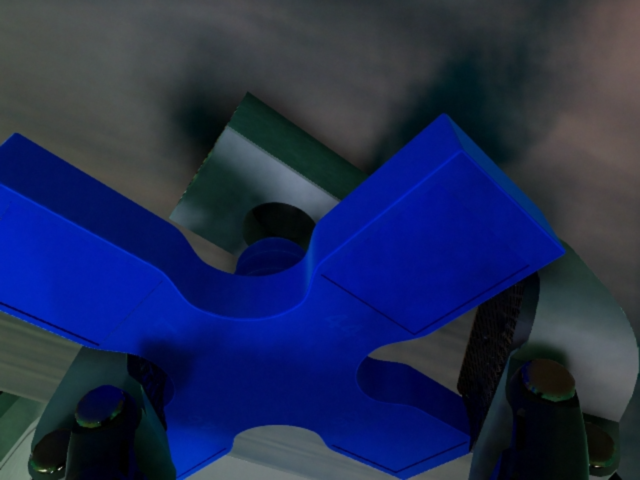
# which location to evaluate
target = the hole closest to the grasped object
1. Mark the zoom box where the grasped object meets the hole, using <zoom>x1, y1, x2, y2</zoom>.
<zoom>130, 110, 410, 390</zoom>
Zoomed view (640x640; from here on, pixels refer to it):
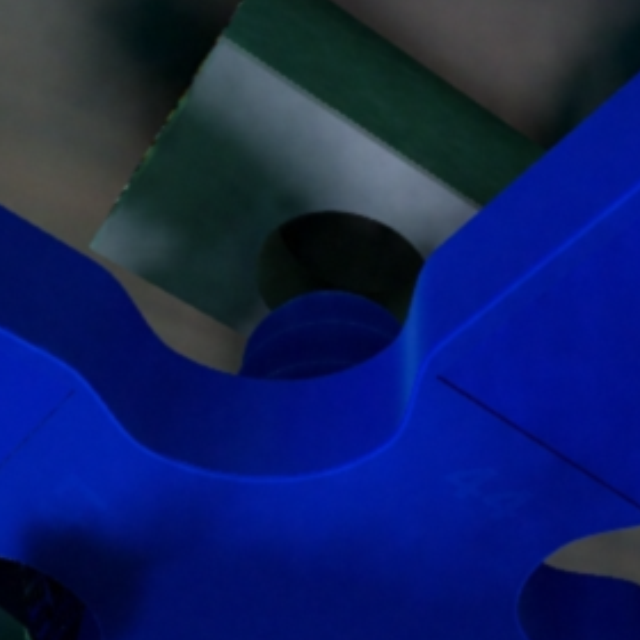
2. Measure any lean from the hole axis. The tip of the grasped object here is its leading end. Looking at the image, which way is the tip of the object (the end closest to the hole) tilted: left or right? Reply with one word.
left
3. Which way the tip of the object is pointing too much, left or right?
It points too much to the left.
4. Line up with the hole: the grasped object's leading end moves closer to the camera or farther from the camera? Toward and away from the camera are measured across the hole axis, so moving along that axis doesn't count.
Closer
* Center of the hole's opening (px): (343, 284)
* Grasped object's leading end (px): (335, 337)
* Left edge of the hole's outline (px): (255, 260)
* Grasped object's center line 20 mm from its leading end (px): (324, 458)
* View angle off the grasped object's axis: 43°
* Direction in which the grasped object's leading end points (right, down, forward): [-0.01, -0.65, 0.76]
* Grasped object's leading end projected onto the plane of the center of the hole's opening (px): (341, 314)
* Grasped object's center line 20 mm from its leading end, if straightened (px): (302, 456)
